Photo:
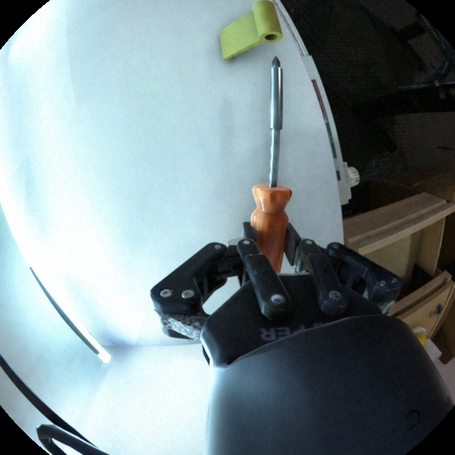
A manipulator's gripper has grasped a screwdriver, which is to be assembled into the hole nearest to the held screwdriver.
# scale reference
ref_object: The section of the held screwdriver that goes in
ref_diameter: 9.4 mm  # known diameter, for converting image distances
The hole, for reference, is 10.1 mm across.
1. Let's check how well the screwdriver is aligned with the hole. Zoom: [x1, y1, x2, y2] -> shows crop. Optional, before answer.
[230, 10, 330, 110]
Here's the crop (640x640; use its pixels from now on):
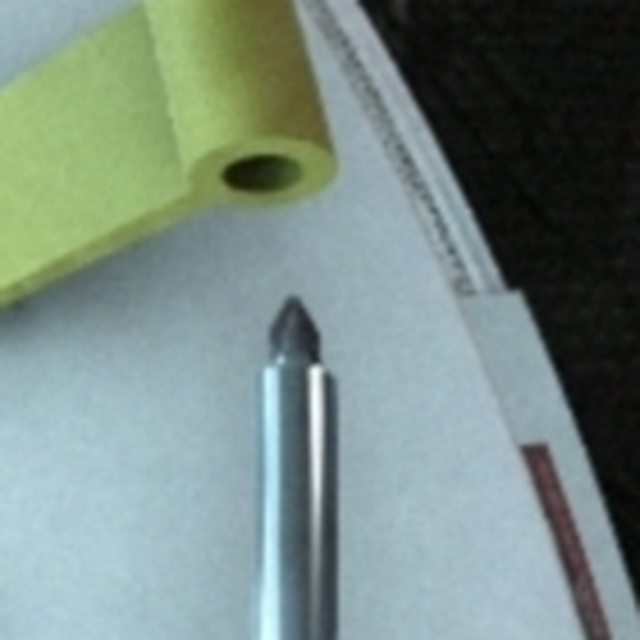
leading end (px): (293, 296)
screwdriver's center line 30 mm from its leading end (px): (296, 522)
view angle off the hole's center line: 58°
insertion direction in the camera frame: [-0.12, -0.92, -0.36]
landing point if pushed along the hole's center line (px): (266, 171)
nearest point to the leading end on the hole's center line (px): (289, 299)
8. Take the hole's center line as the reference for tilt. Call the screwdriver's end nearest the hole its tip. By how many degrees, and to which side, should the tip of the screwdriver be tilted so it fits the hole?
8° to the left
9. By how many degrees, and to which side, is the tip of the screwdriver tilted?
8° to the right
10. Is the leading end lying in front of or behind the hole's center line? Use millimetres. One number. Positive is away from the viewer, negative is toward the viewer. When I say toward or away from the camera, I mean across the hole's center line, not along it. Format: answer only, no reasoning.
-0.7
